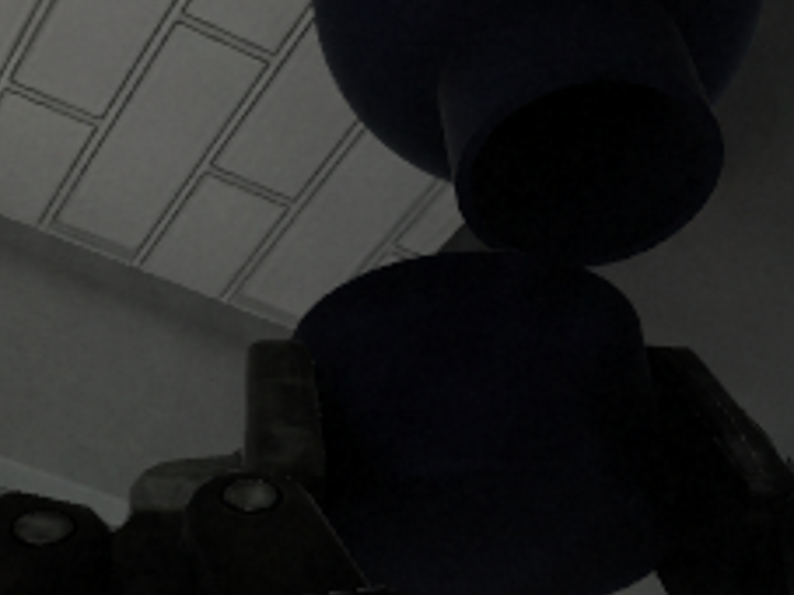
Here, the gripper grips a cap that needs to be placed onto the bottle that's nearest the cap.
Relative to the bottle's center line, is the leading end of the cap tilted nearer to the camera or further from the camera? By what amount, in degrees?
11° nearer
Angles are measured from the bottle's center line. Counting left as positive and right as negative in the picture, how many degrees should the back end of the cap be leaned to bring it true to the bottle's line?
-4°
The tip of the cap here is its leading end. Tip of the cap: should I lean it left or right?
Left.
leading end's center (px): (461, 344)
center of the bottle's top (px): (587, 175)
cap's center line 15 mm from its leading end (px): (472, 455)
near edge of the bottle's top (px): (569, 73)
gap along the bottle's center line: 3.16 cm
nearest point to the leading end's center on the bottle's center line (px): (636, 343)
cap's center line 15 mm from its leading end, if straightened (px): (477, 441)
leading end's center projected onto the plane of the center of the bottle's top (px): (433, 177)
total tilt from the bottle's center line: 11°
